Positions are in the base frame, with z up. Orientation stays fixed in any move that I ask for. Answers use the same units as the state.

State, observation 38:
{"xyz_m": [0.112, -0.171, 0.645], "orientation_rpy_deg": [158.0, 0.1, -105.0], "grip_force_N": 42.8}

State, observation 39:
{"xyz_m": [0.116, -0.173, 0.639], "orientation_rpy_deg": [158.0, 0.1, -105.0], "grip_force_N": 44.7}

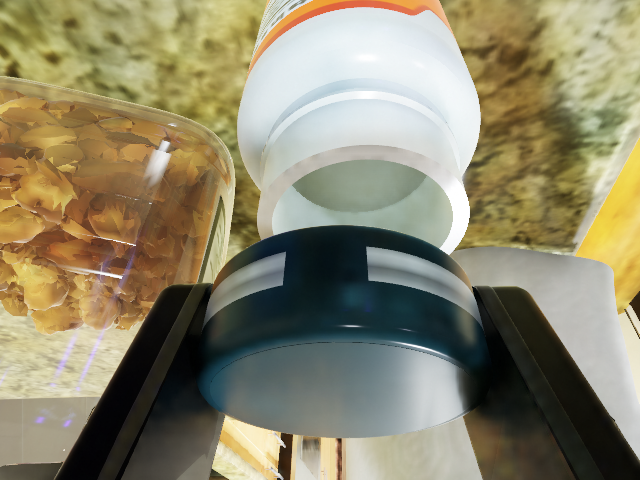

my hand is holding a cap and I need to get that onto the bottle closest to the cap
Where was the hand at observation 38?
[0.112, -0.171, 0.645]
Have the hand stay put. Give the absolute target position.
[0.116, -0.173, 0.639]
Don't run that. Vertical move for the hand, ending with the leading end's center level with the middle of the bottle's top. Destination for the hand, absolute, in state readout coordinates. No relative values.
[0.116, -0.173, 0.624]
